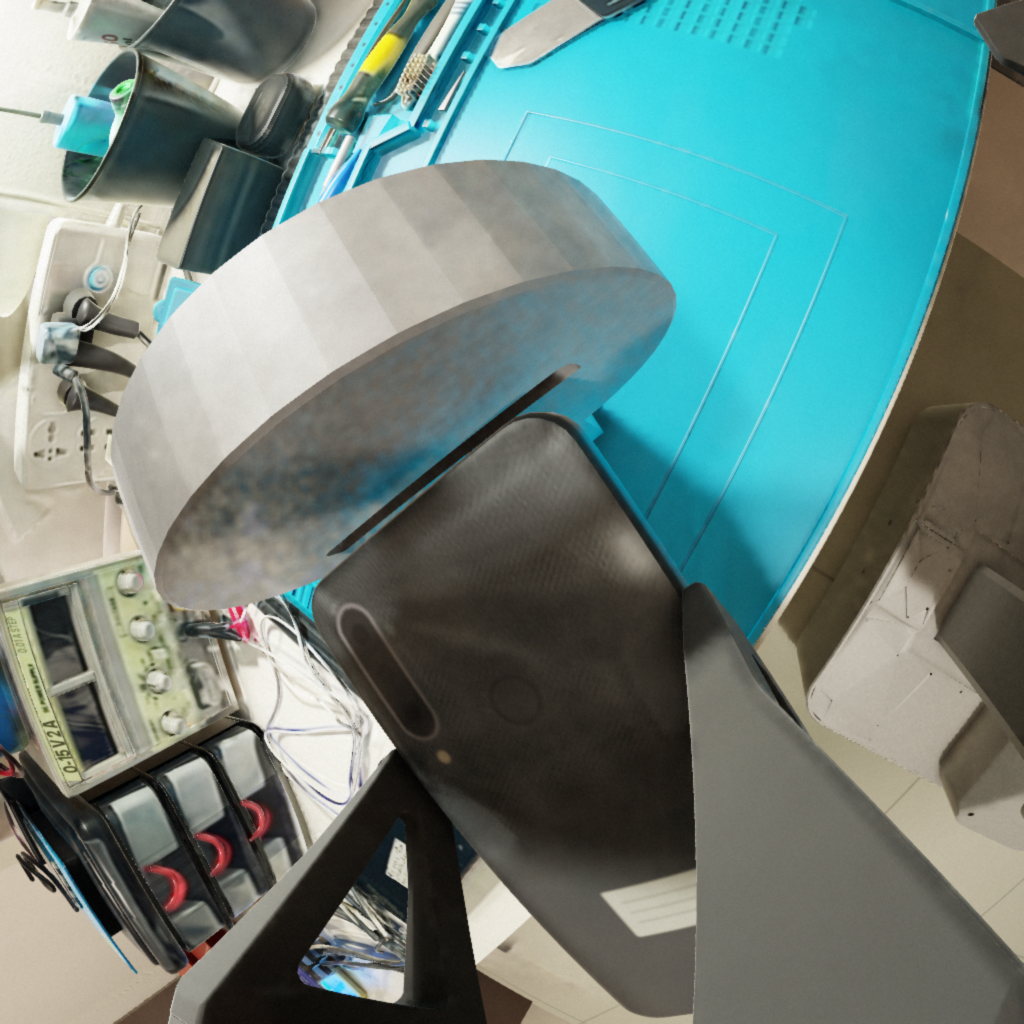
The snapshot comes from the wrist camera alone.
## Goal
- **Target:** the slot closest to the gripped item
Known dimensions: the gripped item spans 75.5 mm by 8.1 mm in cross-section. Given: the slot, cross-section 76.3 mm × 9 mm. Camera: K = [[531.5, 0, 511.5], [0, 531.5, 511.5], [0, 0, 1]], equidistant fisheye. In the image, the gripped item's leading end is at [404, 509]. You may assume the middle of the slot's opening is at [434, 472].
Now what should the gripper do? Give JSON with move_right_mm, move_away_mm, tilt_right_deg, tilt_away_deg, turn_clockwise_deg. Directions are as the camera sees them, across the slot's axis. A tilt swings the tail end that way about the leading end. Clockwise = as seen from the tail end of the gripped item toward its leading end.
{"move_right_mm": 9.2, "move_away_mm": 8.3, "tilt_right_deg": -2, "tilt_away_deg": 0, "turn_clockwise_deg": 0}
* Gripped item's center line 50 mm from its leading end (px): [545, 720]
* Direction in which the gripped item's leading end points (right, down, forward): [-0.55, -0.83, 0.09]
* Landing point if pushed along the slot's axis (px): [391, 486]
